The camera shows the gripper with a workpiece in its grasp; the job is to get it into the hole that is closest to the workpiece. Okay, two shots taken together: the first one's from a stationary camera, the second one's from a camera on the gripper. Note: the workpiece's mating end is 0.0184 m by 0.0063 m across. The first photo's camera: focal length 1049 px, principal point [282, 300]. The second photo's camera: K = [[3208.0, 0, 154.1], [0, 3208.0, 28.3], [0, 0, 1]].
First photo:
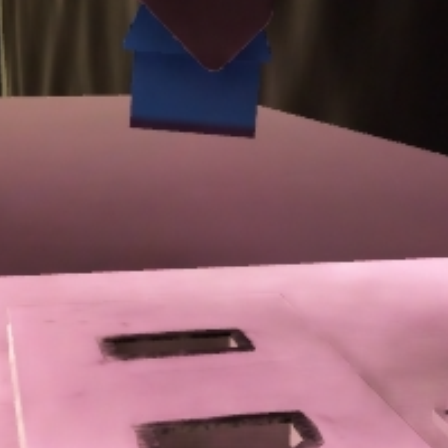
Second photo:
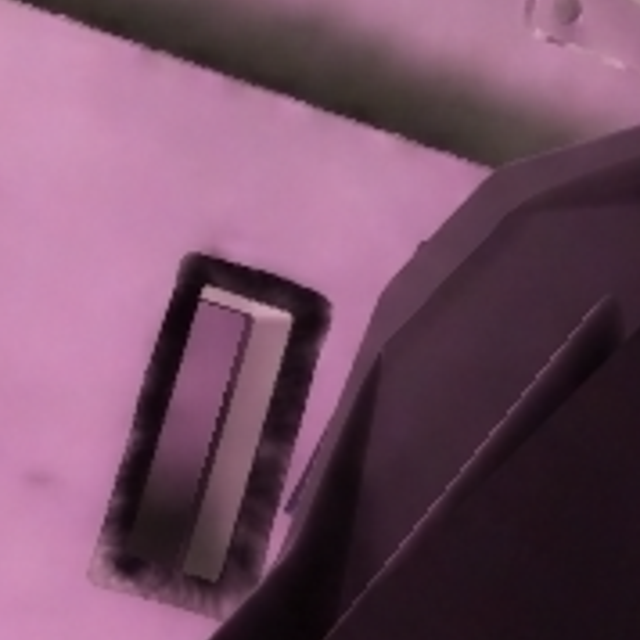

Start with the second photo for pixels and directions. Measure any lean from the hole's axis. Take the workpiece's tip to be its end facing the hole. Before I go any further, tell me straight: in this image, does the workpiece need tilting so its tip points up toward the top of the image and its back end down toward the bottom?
Yes

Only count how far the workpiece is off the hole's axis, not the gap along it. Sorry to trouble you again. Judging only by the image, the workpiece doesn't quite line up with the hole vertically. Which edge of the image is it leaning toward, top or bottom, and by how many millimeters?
Top, 2.7 mm

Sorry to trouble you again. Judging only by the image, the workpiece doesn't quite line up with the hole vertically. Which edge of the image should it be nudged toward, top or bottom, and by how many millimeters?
Bottom, 2.7 mm

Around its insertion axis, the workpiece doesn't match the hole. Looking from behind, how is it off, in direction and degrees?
Clockwise by 13°

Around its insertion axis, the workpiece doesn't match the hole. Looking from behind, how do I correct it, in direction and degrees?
Counter-clockwise by 13°
